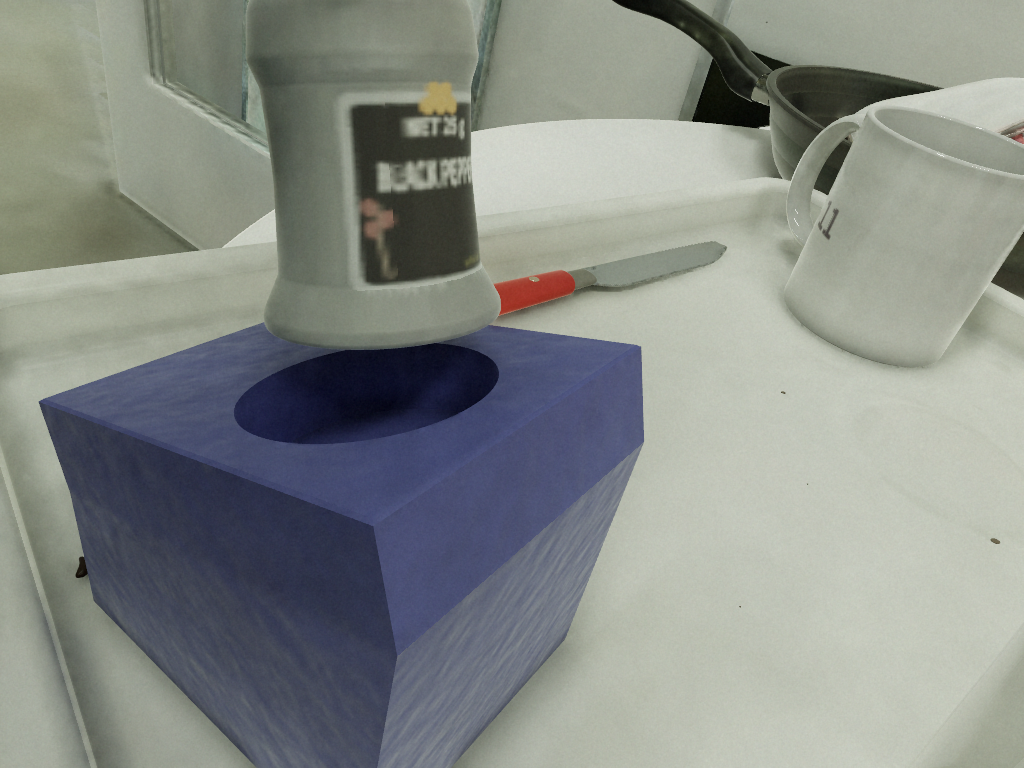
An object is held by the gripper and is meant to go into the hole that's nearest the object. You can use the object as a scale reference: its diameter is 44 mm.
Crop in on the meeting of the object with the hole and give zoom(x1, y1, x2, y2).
zoom(60, 0, 680, 620)
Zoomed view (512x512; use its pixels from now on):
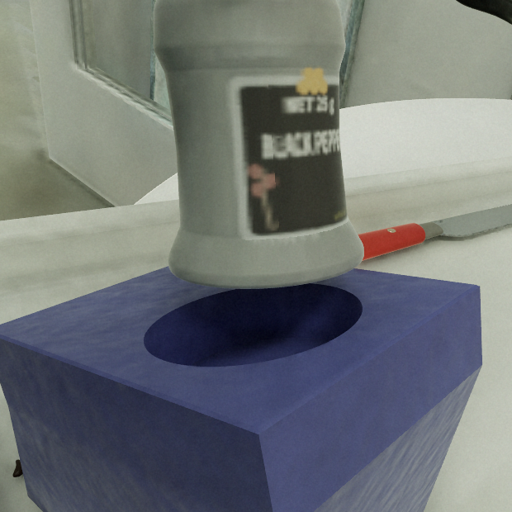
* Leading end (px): [268, 262]
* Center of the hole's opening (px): [255, 318]
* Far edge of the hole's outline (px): [251, 286]
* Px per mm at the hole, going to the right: 4.5
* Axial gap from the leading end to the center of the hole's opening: 11 mm
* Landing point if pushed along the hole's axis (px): [276, 306]
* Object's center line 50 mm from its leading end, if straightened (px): [231, 24]
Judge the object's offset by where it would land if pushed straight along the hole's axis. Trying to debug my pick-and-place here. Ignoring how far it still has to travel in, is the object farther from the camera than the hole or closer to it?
Farther
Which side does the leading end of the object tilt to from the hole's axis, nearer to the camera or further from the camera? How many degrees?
Nearer, 1°
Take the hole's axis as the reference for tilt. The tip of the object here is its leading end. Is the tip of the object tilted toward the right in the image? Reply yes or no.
no
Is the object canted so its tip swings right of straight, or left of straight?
Left
